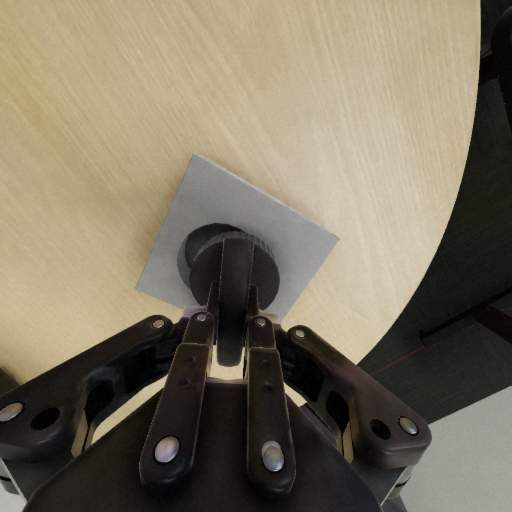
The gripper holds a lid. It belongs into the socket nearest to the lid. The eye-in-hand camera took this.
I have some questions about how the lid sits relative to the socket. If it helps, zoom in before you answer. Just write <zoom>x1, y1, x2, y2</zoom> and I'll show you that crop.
<zoom>160, 170, 350, 360</zoom>
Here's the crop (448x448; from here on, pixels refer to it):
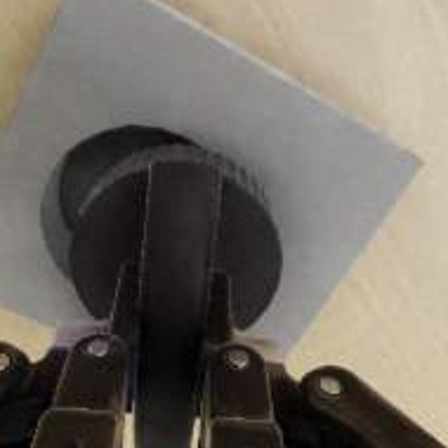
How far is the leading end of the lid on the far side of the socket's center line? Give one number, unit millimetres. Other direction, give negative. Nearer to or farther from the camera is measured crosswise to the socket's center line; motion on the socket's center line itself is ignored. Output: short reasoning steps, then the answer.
Leading end at (179, 237), socket at (141, 223)
Gap along the axis ≈ 5.0 mm
Pushed straight in, it lands at (179, 231)
Its miss has a component of 1.6 px away from the camera
Scale that way ≈ 2.55 px/mm
Offset = 1.6 / 2.55 = 0.6 mm
Final answer: 0.6
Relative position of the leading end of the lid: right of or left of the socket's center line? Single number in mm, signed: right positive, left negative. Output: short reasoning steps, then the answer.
Leading end at (179, 237), socket at (141, 223)
Gap along the axis ≈ 5.0 mm
Pushed straight in, it lands at (179, 231)
Its miss has a component of 39.3 px right
Scale that way ≈ 2.8 px/mm
Offset = 39.3 / 2.8 = 14.0 mm
Final answer: 14.0
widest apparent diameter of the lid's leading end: 196 px
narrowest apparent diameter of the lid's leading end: 175 px
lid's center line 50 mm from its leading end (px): (172, 321)
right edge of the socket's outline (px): (239, 240)
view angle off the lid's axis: 26°
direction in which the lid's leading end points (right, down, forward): [-0.05, -0.39, 0.92]
